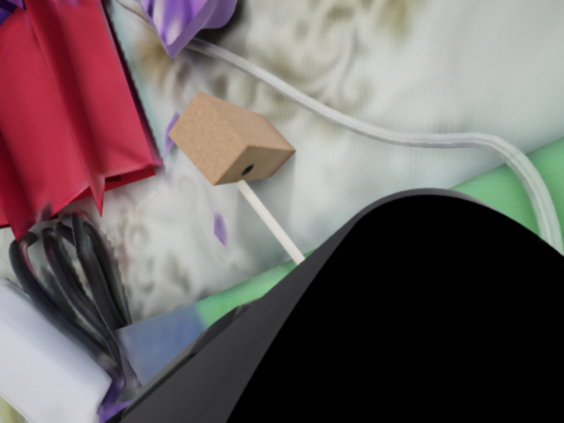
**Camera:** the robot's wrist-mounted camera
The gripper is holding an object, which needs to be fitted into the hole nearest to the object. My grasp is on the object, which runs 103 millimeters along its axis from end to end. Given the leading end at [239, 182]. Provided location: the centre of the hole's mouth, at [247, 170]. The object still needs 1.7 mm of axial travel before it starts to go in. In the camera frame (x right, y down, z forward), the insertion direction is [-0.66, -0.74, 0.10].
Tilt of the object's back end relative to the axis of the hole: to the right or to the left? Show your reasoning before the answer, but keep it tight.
Leading end at [239, 182]
30 mm back along its center line: [284, 240]
If it were straight, that would be at [289, 237]
The difference has a component of 4.5 px to the left
At about 2.57 px/mm, that's 4.5 / 2.57 = 1.8 mm
Its back end leans asin(1.8 / 30) = 3° that way, so its leading end points to the right
Answer: left
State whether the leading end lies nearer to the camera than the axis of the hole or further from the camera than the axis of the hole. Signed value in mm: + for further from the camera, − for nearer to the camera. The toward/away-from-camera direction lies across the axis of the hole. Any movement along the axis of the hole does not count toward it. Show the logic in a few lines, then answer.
Leading end at [239, 182], hole at [247, 170]
Gap along the axis ≈ 1.7 mm
Pushed straight in, it lands at [237, 179]
Its miss has a component of 0.1 px further from the camera
Scale that way ≈ 0.7 px/mm
Offset = 0.1 / 0.7 = 0.1 mm
Answer: 0.1
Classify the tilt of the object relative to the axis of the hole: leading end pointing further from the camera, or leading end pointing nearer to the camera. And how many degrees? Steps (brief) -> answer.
If it were straight, the object would be seen about 74° from end-on
It's seen about 66° from end-on
Its back end leans 74 - 66 = 8° nearer to the camera, so its leading end points further from the camera
Answer: further, 8°
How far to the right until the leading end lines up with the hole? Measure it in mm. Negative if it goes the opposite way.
5.8
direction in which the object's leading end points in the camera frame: [-0.60, -0.76, 0.25]
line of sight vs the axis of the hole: 74°
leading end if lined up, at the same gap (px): [250, 173]
